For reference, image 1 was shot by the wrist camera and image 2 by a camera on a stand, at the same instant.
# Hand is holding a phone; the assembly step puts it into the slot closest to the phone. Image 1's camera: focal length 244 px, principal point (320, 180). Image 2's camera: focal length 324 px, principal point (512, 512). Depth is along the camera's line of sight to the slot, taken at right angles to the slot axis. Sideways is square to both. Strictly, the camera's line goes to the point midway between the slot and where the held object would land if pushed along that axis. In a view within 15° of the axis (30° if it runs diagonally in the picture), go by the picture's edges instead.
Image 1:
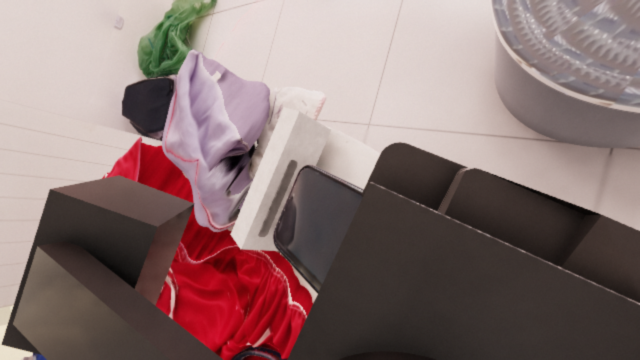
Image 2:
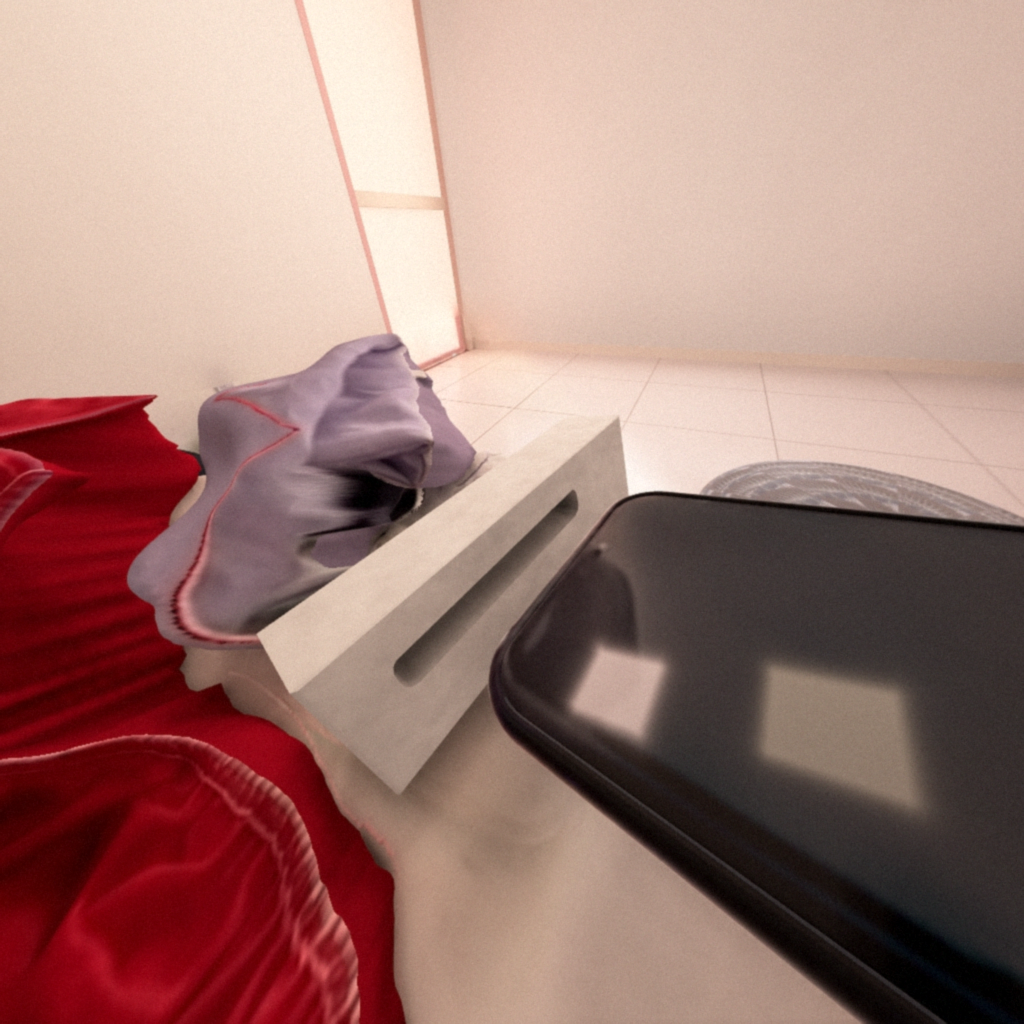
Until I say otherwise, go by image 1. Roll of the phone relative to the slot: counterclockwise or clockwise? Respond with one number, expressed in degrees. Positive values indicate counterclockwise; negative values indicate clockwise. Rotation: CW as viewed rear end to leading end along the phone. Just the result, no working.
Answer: +1
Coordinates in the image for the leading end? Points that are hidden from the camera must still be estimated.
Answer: (288, 201)
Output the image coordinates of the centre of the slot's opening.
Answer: (278, 199)
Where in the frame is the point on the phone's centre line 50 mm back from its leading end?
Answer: (321, 226)
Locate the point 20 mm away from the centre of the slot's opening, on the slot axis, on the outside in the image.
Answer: (288, 207)
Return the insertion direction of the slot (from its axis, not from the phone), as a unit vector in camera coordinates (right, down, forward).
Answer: [-0.60, -0.34, 0.72]
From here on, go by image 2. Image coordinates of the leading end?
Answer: (564, 570)
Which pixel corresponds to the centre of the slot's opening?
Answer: (509, 568)
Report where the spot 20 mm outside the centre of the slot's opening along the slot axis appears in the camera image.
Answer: (564, 586)
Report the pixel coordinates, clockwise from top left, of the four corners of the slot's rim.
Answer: (388, 667), (575, 487), (580, 510), (408, 694)
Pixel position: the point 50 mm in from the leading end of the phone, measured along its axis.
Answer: (797, 641)
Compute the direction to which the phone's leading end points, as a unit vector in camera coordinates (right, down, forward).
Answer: [-0.74, -0.14, 0.65]
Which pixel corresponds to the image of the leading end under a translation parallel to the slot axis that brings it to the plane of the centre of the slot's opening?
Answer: (518, 556)
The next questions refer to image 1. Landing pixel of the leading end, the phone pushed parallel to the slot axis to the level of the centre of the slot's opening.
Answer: (279, 194)
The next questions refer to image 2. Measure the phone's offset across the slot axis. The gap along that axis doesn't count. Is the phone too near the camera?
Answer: No
